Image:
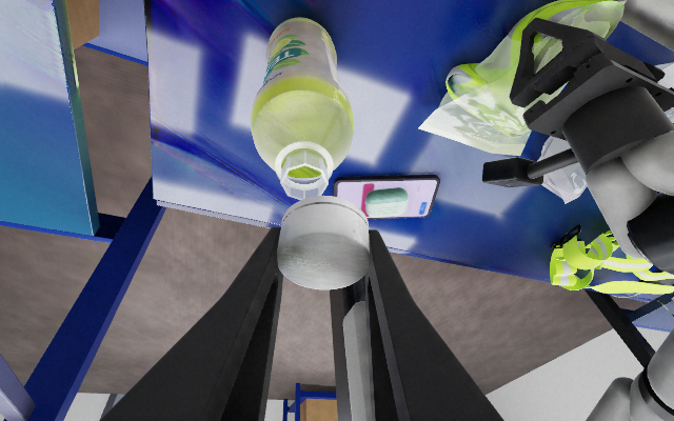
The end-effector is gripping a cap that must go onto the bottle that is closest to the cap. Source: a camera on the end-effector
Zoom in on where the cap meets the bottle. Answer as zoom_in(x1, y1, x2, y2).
zoom_in(150, 30, 420, 300)
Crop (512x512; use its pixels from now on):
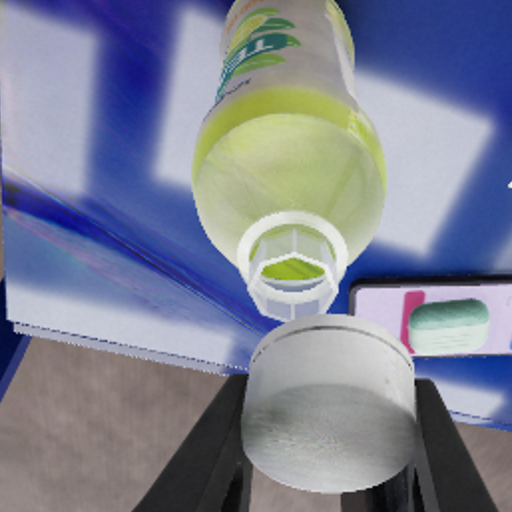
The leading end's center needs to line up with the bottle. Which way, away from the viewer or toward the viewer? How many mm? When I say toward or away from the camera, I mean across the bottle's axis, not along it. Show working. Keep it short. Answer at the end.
Leading end at (332, 376), bottle at (293, 290)
Gap along the axis ≈ 51.0 mm
Pushed straight on, it lands at (322, 229)
Its miss has a component of 59.6 px toward the viewer
Scale that way ≈ 3.17 px/mm
Offset = 59.6 / 3.17 = 18.8 mm
Answer: away, 18.8 mm
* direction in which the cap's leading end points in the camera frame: [0.00, -0.68, 0.73]
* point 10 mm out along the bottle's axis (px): (292, 313)
